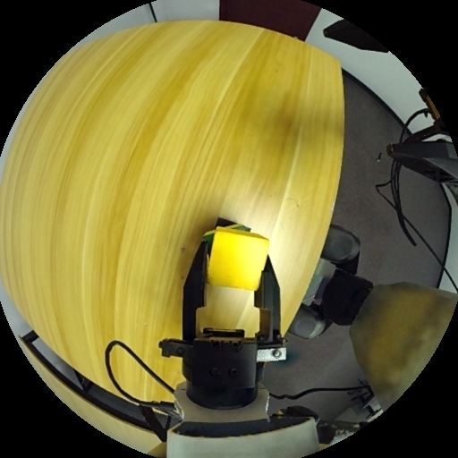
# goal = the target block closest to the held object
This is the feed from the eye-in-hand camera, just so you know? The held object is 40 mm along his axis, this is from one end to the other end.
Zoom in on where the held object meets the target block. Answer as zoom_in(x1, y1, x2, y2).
zoom_in(190, 210, 290, 310)
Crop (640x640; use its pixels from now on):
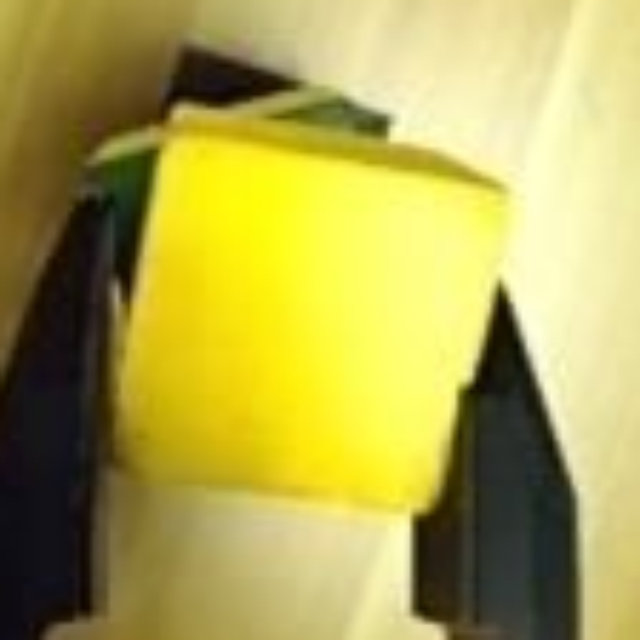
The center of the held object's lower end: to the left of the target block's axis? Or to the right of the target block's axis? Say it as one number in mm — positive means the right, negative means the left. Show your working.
Leading end at (282, 258), target block at (252, 262)
Gap along the axis ≈ 0.4 mm
Pushed straight on, it lands at (282, 258)
Its miss has a component of 29.5 px to the right
Scale that way ≈ 7.0 px/mm
Offset = 29.5 / 7.0 = 4.2 mm
=> 4.2
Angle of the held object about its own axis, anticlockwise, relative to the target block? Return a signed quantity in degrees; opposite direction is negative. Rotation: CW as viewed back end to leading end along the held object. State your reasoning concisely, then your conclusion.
Across its leading end, its midline runs from (151, 234) to (410, 280)
Matched to the target block, that would run from (154, 292) to (409, 223)
So it's rolled about 26° clockwise
=> -26
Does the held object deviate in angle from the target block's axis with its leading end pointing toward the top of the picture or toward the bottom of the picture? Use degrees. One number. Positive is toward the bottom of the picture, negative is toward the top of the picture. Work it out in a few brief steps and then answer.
Leading end at (282, 258)
30 mm back along its center line: (300, 311)
If it were straight, that would be at (301, 307)
The difference has a component of 3.6 px toward the bottom of the picture
At about 8.44 px/mm, that's 3.6 / 8.44 = 0.4 mm
Its back end leans asin(0.4 / 30) = 1° that way, so its leading end points toward the top of the picture
=> -1
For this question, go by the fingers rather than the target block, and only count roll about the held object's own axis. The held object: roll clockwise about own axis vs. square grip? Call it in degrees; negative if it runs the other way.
7
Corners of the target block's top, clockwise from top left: (81, 165), (352, 92), (417, 353), (157, 423)
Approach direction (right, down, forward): [-0.04, -0.06, 1.00]
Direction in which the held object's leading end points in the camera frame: [-0.04, -0.07, 1.00]
